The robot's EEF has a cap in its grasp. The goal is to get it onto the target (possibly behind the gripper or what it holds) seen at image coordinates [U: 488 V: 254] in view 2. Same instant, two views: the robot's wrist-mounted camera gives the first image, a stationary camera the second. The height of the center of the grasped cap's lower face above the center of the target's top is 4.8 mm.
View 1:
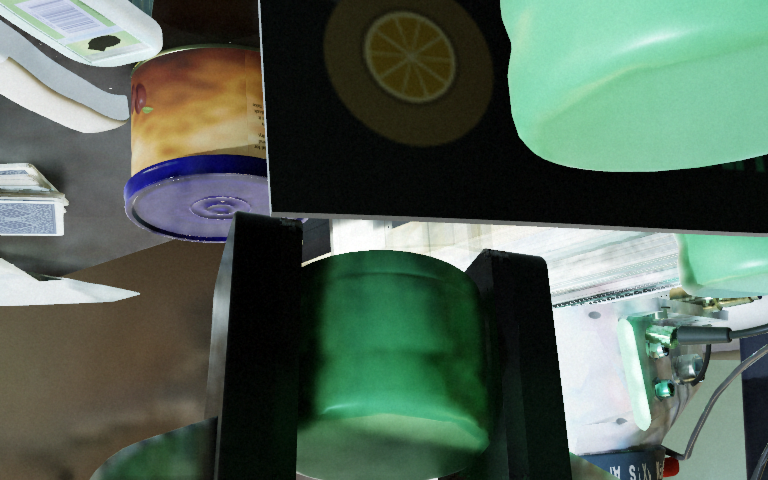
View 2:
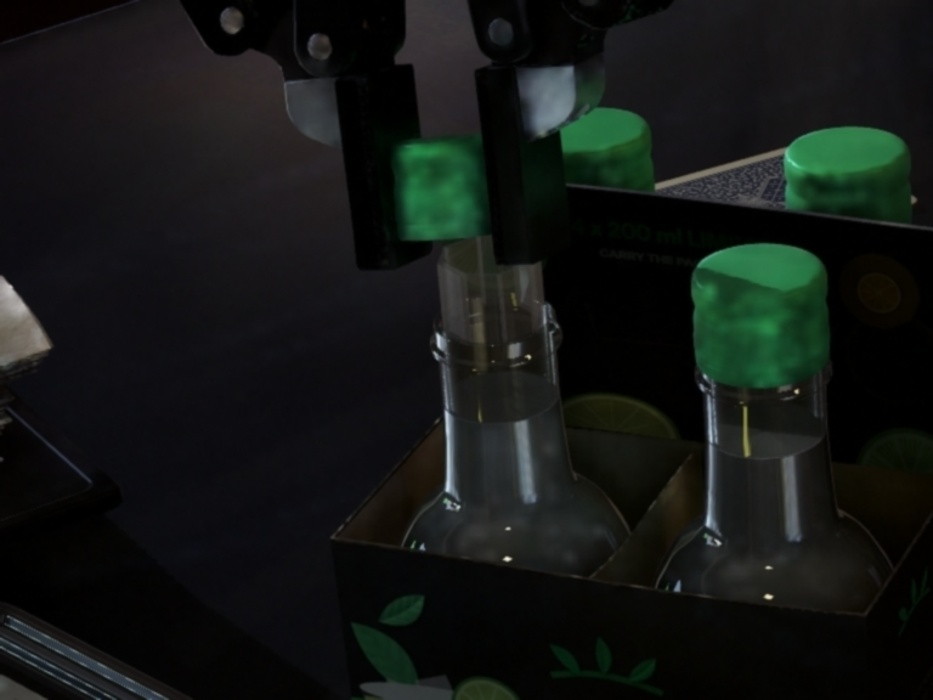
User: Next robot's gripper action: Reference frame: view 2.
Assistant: Tilt the cap's rear end 20 deg towards the camera, pivoting on its leading end. Move the cap 4 mm right. Then guide it straight on.
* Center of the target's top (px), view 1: [411, 262]
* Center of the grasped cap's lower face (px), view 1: [376, 304]
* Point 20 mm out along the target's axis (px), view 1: [424, 429]
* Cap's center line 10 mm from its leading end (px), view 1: [378, 380]
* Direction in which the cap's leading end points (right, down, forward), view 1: [-0.02, -0.84, 0.55]
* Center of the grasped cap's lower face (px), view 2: [463, 233]
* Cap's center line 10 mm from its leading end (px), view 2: [458, 181]
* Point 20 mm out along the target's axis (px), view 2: [480, 160]
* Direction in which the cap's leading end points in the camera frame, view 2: [0.09, 0.99, 0.11]
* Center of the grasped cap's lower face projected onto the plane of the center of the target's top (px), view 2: [465, 255]
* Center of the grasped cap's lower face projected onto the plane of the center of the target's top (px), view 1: [374, 265]
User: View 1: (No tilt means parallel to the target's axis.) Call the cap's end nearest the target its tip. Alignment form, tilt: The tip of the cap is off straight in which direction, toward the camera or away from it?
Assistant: The tip is off straight by 20° away from the camera.
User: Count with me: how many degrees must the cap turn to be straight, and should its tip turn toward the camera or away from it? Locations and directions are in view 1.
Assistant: 20 degrees, toward the camera.
